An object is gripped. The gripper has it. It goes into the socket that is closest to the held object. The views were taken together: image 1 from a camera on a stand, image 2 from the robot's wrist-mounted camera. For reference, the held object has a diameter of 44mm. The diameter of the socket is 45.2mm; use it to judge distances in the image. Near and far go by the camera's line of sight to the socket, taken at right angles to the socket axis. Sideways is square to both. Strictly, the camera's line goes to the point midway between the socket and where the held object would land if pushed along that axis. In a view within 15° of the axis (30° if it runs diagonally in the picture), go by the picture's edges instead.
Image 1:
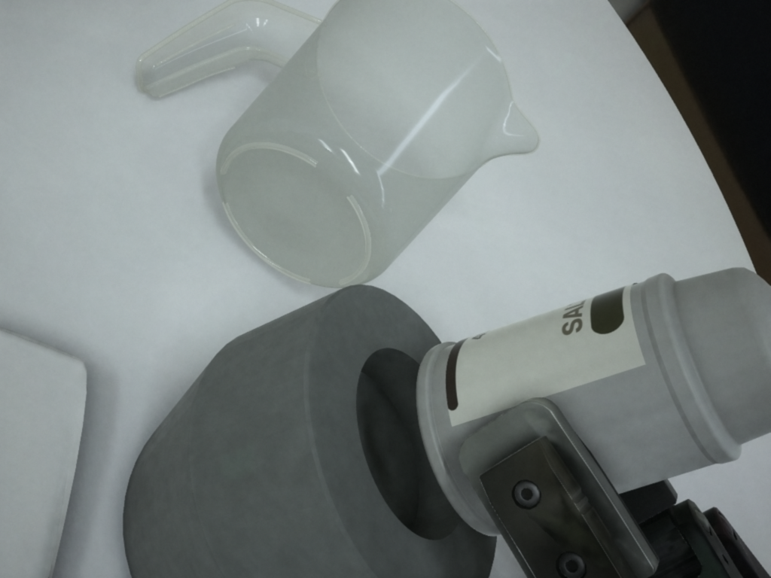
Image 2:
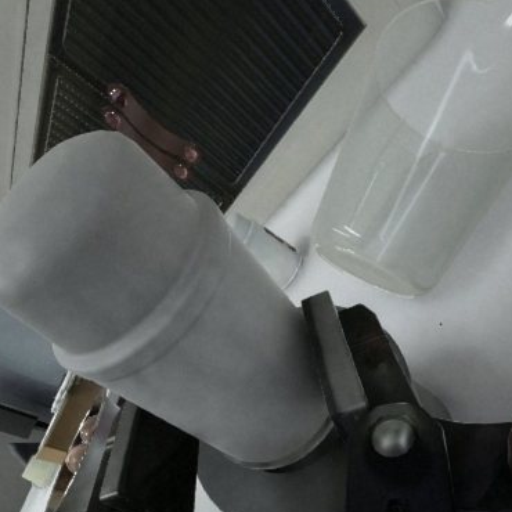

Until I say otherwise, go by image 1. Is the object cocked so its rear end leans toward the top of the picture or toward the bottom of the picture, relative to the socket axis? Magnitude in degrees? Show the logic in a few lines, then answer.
Leading end at (467, 437)
50 mm back along its center line: (686, 371)
If it were straight, that would be at (685, 367)
The difference has a component of 3.3 px toward the bottom of the picture
At about 5.19 px/mm, that's 3.3 / 5.19 = 0.6 mm
Its rear end leans asin(0.6 / 50) = 1° that way, so its leading end points toward the top of the picture
So: down, 1°

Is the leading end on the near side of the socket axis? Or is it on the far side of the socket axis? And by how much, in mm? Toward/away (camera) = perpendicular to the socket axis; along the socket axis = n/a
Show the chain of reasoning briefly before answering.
Image 1: leading end at (467, 437), socket at (415, 440)
Image 2: leading end at (273, 395), socket at (284, 403)
Let g be the gap along the axis, d the offset away from image 1's camera, and s the offset downward in image 1
s ≈ 3.1 mm
In image 1 it looks 11.4 mm out along the axis: 0.87 g + 0.49 d = 11.4
In image 2 it looks 0.3 mm across the axis (down is positive): -0.81 d + 0.58 s = 0.3
Solving: g = 12.1 mm, d = 1.8 mm
So: far side, 1.8 mm

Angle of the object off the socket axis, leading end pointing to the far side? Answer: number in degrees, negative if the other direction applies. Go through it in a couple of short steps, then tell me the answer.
Leading end at (467, 437)
50 mm back along its center line: (686, 371)
If it were straight, that would be at (685, 367)
The difference has a component of 0.0 px to the far side
At about 0.91 px/mm, that's 0.0 / 0.91 = 0.0 mm
Its rear end leans asin(0.0 / 50) = 0° that way
So: 0
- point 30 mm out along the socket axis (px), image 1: (531, 401)
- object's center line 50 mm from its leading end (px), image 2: (143, 287)
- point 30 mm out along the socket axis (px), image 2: (233, 359)
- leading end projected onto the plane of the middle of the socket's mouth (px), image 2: (291, 410)
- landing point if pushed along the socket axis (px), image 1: (422, 452)
